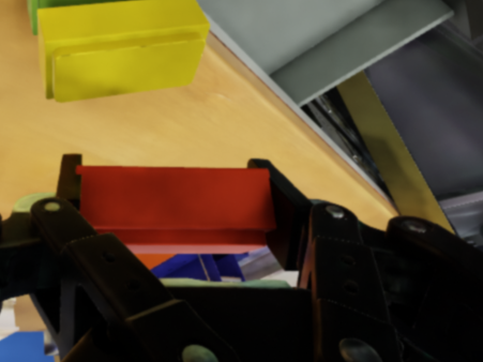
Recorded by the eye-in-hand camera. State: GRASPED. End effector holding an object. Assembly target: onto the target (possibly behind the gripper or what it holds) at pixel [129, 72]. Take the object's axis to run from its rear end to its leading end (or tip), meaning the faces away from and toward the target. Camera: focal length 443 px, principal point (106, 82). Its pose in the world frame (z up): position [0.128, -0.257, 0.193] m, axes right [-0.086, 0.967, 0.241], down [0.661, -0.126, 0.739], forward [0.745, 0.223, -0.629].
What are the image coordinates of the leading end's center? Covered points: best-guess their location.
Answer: (164, 178)
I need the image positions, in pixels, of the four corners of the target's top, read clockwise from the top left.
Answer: (53, 56), (208, 38), (192, 85), (54, 104)
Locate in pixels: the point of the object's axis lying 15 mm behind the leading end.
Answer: (167, 222)
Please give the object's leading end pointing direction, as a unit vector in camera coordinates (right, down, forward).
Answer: [0.00, -0.89, 0.45]
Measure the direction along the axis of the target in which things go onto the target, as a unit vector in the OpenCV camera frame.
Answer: [-0.24, -0.74, 0.63]
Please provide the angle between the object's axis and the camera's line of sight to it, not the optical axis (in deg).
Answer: 75.9°
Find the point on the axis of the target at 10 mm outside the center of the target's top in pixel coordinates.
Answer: (137, 91)
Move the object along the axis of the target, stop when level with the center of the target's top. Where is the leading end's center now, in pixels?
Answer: (134, 96)
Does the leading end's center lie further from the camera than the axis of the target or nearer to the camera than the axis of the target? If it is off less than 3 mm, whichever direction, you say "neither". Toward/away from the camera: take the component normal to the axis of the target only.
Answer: further
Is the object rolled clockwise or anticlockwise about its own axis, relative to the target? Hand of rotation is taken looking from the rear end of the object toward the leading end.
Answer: anticlockwise
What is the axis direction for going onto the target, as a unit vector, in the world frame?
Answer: [0.00, 0.00, -1.00]
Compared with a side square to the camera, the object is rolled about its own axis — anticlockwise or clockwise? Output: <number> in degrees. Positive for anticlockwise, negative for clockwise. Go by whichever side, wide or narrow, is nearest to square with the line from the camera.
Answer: -12.0
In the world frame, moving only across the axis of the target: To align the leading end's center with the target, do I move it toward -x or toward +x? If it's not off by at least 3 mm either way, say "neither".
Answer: -x
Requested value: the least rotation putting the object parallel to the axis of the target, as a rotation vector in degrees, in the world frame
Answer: [-12, -15, 0]
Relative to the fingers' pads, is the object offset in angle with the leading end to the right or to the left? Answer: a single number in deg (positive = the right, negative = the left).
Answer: -0.5
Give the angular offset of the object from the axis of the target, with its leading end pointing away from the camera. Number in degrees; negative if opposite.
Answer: -10.2
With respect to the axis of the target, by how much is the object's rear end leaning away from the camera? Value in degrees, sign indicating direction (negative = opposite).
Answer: 10.2
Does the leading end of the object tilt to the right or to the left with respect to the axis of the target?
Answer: right
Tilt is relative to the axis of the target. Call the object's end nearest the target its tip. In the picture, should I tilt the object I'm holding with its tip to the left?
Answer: Yes
